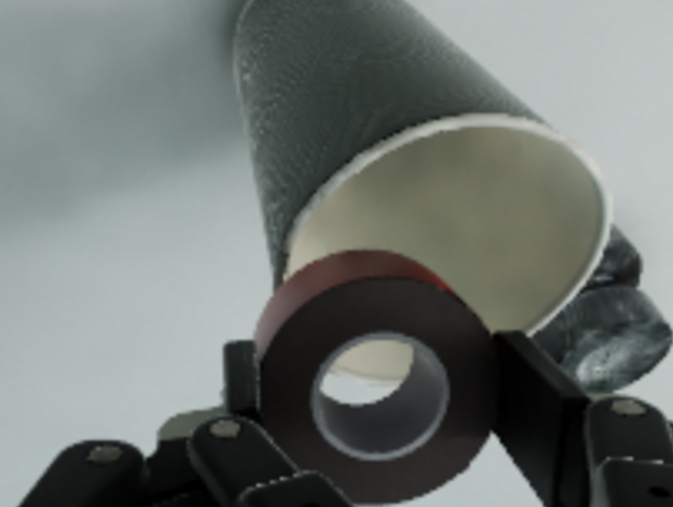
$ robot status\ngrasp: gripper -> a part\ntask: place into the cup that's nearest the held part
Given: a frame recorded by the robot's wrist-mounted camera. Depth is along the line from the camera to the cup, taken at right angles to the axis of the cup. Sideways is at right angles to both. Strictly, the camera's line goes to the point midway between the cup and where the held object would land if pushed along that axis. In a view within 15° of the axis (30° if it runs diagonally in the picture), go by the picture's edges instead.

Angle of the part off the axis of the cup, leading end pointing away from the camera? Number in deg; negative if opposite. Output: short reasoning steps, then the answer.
If it were straight, the part would be seen about 50° from end-on
It's seen about 23° from end-on
Its back end leans 50 - 23 = 27° towards the camera, so its leading end points away from the camera
So: 27
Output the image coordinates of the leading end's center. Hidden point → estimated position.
(360, 356)
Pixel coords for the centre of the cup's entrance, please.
(443, 268)
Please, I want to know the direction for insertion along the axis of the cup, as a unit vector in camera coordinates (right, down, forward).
[-0.19, -0.68, 0.71]
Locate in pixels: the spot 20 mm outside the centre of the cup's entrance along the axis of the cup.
(473, 322)
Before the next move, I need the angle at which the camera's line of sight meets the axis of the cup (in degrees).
47
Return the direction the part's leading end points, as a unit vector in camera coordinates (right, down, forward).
[-0.03, -0.30, 0.95]
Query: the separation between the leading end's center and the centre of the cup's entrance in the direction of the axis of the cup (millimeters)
18.0
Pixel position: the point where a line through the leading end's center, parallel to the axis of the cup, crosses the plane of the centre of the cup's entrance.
(340, 306)
